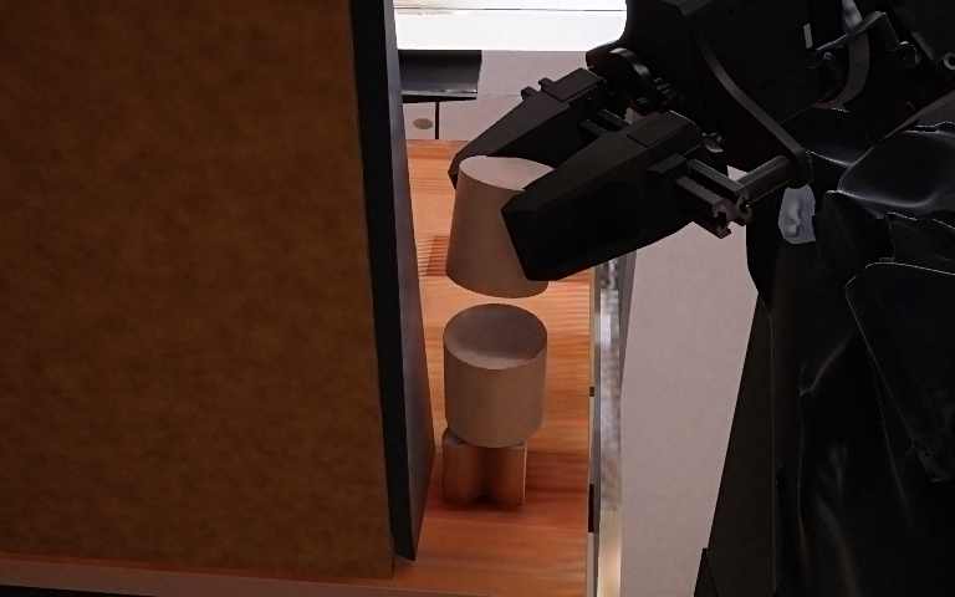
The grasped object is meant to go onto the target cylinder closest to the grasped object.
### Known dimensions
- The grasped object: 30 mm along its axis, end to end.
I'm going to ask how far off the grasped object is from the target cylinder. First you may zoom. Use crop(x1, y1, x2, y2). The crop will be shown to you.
crop(270, 120, 620, 470)
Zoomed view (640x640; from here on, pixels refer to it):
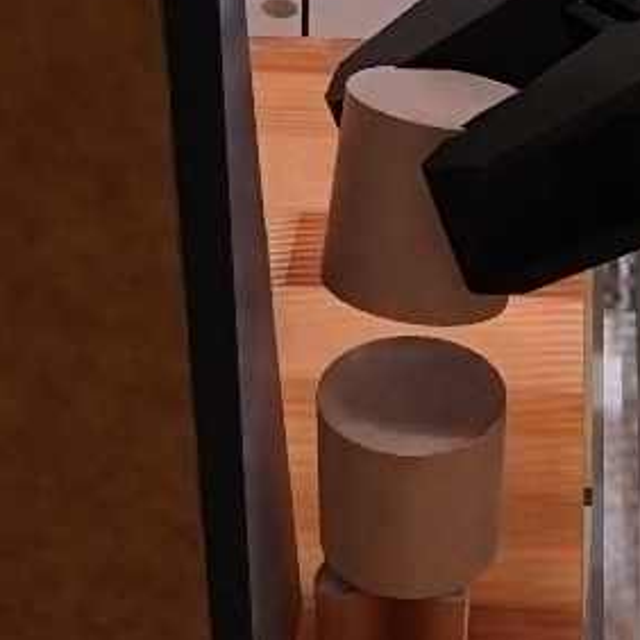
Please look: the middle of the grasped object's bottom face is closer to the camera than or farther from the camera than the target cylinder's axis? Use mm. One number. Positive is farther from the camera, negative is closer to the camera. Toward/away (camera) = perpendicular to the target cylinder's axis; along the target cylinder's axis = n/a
5.6
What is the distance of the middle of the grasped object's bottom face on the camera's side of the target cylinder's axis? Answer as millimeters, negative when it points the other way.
-5.6
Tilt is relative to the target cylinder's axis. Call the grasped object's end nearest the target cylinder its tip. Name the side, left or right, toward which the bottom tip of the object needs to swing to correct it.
right
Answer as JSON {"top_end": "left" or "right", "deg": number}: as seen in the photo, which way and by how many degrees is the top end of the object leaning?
{"top_end": "right", "deg": 8}
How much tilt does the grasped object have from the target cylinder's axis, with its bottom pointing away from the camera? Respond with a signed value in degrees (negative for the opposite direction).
-13
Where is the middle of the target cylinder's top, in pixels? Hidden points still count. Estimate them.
(411,392)
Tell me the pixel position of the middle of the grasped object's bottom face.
(413,286)
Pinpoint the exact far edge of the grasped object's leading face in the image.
(411,250)
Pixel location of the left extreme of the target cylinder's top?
(315,391)
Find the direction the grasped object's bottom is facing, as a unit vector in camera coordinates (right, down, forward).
[-0.14, 0.90, 0.41]
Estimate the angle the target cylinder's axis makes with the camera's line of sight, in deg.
51
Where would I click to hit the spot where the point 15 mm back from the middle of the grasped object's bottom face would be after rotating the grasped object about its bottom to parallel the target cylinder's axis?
(415,202)
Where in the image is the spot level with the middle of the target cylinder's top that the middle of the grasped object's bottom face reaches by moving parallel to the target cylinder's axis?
(412,369)
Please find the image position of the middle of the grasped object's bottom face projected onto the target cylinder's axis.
(413,308)
